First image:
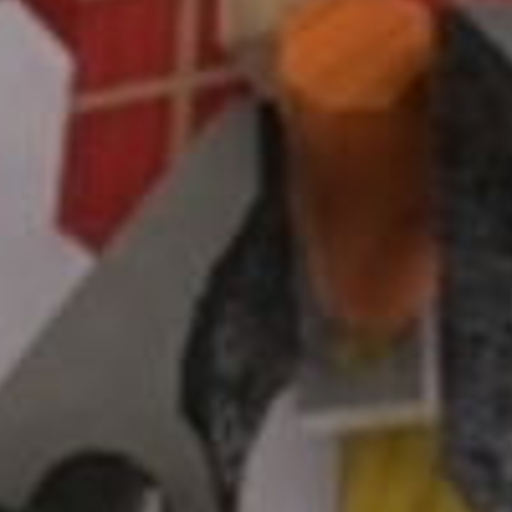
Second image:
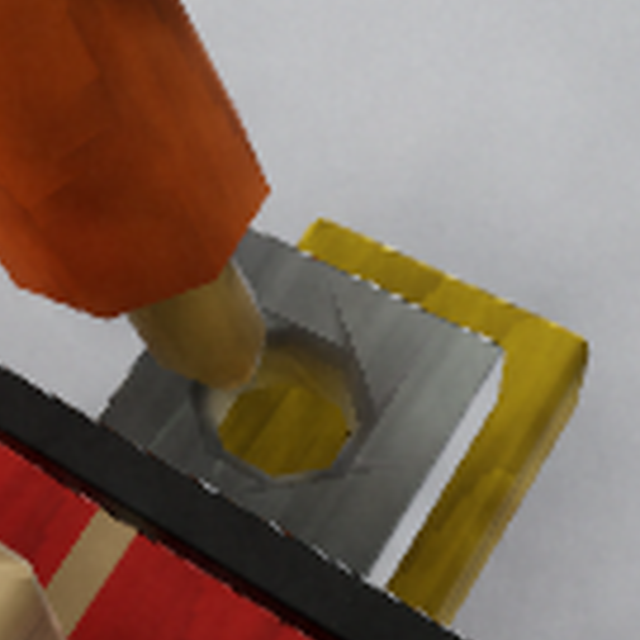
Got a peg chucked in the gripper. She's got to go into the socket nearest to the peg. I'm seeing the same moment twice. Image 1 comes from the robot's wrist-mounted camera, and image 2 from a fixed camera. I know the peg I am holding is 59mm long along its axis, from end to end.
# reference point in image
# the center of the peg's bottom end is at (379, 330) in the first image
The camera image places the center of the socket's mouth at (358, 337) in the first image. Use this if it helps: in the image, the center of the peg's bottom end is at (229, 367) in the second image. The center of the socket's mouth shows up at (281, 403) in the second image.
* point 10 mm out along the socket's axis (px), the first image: (329, 305)
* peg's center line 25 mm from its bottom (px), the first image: (371, 233)
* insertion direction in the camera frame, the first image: [0.35, 0.47, 0.81]
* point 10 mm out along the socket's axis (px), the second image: (274, 324)
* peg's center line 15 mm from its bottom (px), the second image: (134, 211)
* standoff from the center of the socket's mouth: 1.2 mm
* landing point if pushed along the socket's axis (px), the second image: (230, 375)
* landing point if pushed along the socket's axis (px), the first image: (382, 334)
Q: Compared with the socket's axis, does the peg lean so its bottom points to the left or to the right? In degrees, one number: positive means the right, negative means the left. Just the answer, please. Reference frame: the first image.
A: -16
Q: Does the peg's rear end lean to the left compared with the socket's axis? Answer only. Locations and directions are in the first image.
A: no
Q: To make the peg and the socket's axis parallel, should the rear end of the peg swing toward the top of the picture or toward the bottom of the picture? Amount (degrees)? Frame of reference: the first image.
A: 0 degrees
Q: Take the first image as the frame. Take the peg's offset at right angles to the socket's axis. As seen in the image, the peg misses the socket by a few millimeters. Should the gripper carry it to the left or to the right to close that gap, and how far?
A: To the left, 3.0 mm
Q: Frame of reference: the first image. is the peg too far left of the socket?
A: no
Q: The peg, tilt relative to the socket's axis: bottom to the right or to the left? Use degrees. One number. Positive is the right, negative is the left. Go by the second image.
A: 13
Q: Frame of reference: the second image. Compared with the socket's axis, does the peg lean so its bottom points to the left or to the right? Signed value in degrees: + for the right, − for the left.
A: 13
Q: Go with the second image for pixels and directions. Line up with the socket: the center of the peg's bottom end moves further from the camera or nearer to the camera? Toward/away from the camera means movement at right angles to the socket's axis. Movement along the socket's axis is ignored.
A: nearer
